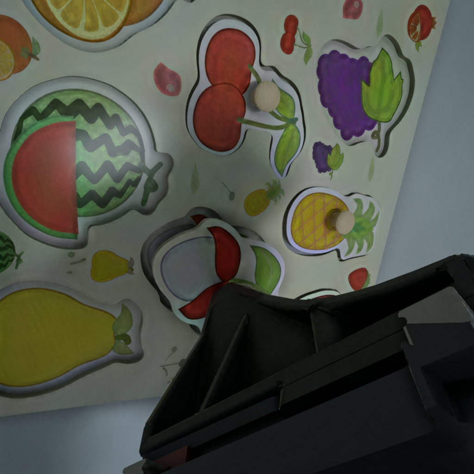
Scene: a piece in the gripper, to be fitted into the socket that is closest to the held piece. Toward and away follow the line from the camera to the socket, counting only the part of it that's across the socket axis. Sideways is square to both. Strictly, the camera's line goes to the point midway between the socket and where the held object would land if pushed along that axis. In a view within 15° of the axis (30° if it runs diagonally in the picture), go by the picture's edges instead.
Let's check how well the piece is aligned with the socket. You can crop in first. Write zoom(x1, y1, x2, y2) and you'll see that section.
zoom(80, 120, 340, 380)
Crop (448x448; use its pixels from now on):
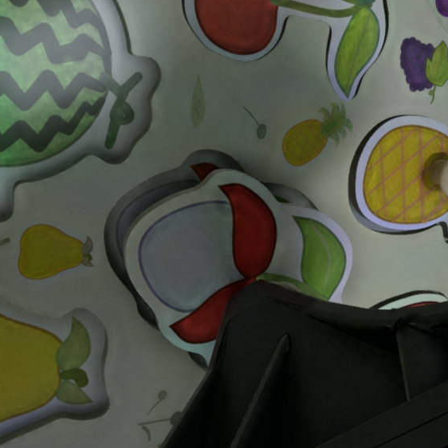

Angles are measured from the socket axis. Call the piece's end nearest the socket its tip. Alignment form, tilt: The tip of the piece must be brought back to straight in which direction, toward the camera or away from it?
The tip must be brought back 6° toward the camera.

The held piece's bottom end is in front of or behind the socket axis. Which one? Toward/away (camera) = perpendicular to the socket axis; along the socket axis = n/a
Behind

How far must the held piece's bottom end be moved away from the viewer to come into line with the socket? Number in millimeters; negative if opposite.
-5.5

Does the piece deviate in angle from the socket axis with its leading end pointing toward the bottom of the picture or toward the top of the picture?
Up
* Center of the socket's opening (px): (232, 261)
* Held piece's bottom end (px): (254, 280)
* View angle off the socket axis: 32 deg
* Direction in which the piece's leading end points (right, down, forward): [-0.35, -0.23, 0.91]
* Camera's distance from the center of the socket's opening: 19.1 cm
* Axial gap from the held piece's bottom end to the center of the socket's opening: 6.4 mm
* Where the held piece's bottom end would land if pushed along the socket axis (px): (244, 272)
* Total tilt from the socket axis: 8 deg
